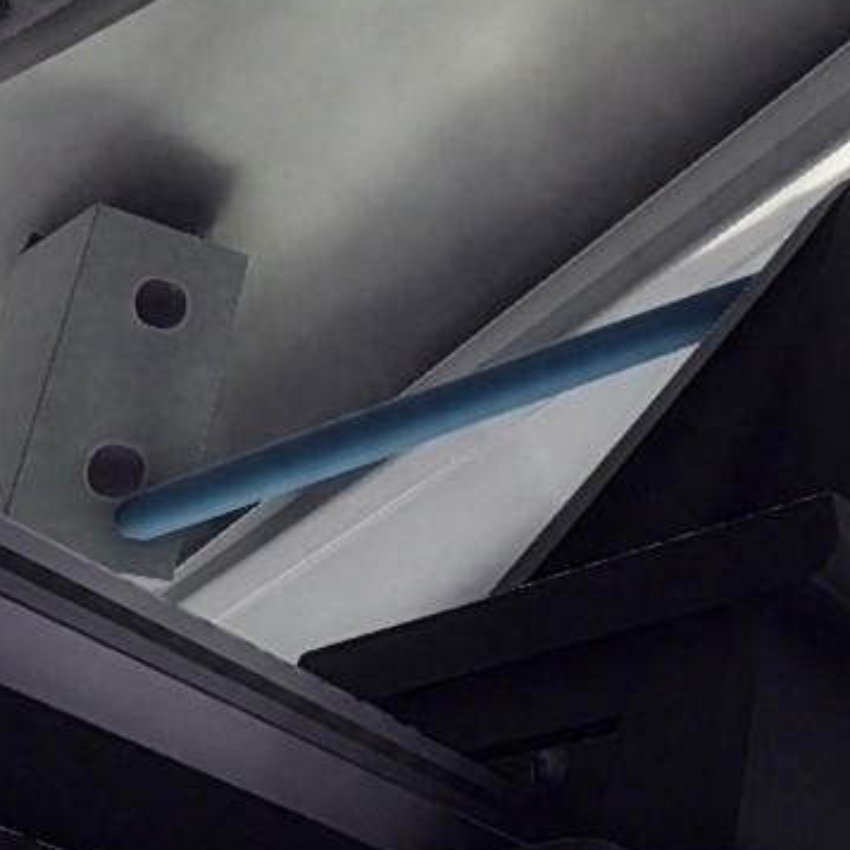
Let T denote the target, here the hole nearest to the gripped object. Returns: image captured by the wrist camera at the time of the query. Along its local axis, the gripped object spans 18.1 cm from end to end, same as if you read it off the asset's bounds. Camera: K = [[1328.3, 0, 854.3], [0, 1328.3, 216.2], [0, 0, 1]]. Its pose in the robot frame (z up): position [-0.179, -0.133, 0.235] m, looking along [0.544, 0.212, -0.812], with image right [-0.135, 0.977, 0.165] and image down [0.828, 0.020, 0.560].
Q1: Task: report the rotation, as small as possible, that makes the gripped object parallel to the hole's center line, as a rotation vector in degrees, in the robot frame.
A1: [4, 2, 4]
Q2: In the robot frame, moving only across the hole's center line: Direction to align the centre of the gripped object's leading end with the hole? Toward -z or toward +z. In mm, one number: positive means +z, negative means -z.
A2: -5.4
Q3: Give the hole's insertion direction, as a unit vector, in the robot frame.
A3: [0.65, -0.62, -0.43]
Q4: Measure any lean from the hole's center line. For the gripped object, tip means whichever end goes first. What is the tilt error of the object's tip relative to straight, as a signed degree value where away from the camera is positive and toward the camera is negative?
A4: -6°
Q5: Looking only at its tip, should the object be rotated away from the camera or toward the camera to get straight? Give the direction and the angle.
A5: Away from the camera, 6°
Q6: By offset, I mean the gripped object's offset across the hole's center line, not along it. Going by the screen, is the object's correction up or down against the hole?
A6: The correction is up on the screen.
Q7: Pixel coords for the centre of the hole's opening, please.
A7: [116, 471]
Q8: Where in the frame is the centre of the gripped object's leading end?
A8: [135, 518]
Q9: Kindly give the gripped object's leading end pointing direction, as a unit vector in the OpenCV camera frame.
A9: [-0.82, 0.31, 0.48]
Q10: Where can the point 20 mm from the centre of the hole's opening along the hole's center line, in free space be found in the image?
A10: [173, 448]
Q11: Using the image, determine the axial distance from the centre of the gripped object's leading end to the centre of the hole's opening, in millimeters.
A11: 1.9 mm
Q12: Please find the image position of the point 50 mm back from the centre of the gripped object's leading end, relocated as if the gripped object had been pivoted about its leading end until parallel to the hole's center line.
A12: [294, 463]
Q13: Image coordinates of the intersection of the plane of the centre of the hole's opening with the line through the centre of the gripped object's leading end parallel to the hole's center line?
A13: [130, 520]
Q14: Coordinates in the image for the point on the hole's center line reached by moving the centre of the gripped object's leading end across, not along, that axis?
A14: [121, 469]
